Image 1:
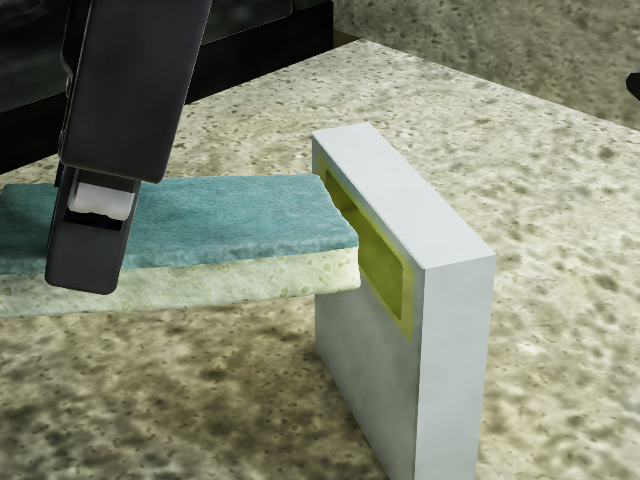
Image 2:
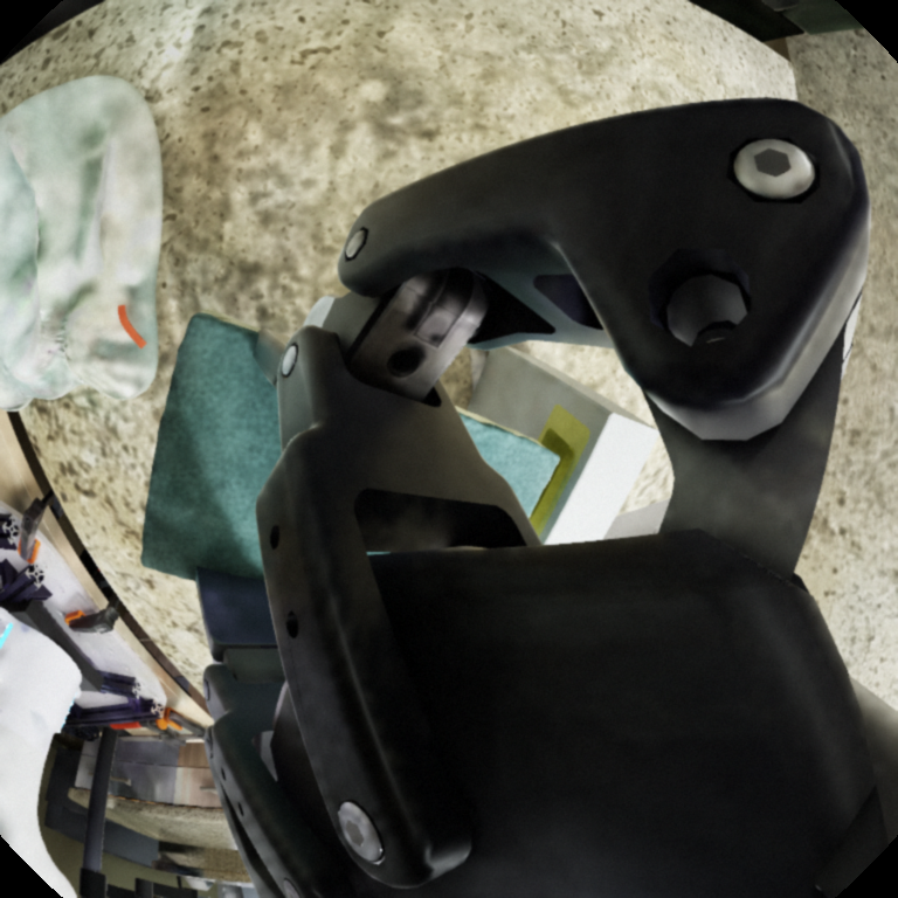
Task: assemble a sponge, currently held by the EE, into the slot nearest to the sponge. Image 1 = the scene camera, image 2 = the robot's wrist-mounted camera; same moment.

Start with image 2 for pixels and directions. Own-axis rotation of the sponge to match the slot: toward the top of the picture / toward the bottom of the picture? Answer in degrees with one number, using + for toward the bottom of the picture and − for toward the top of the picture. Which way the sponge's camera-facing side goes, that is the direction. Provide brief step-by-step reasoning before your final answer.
Across its leading end, its midline runs from [464, 613] to [547, 446]
Matched to the slot, that would run from [459, 603] to [556, 453]
So it's rolled about 10° toward the top of the picture
=> 10
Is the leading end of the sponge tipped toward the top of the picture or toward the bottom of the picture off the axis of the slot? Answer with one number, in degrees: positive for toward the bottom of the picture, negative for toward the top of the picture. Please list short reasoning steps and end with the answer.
Leading end at [504, 536]
50 mm back along its center line: [376, 503]
If it were straight, that would be at [368, 514]
The difference has a component of 12.7 px toward the top of the picture
At about 3.25 px/mm, that's 12.7 / 3.25 = 3.9 mm
Its tail end leans asin(3.9 / 50) = 4° that way, so its leading end points toward the bottom of the picture
=> 4
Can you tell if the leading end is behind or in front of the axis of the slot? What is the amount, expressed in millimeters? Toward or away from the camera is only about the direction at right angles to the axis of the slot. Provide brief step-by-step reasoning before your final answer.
Image 2: leading end at [504, 536], slot at [518, 523]
Image 1: leading end at [339, 227], slot at [360, 239]
Let g be the gap along the axis, d the offset away from image 2's camera, and s the offset downward in image 2
s ≈ 5.2 mm
In image 2 it looks 4.0 mm out along the axis: 0.84 g + 0.54 d - 0.01 s = 4.0
In image 1 it looks -5.5 mm across the axis (down is positive): 1.0 d + 0.02 s = -5.5
Solving: g = 8.4 mm, d = -5.6 mm
=> 5.6 mm in front
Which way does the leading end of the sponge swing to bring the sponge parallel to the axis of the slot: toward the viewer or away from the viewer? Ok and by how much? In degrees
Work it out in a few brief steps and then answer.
If it were straight, the sponge would be seen about 59° from end-on
It's seen about 52° from end-on
Its tail end leans 59 - 52 = 7° toward the viewer, so its leading end points away from the viewer
=> 7 degrees toward
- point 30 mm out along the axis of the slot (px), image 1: [280, 255]
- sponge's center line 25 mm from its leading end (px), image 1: [268, 231]
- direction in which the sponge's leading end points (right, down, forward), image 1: [0.98, -0.06, 0.20]
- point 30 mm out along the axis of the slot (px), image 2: [446, 512]
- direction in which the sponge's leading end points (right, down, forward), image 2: [0.84, 0.30, 0.46]
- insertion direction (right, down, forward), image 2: [0.91, 0.21, 0.36]
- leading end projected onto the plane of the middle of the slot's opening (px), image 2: [524, 538]
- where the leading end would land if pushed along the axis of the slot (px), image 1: [362, 223]
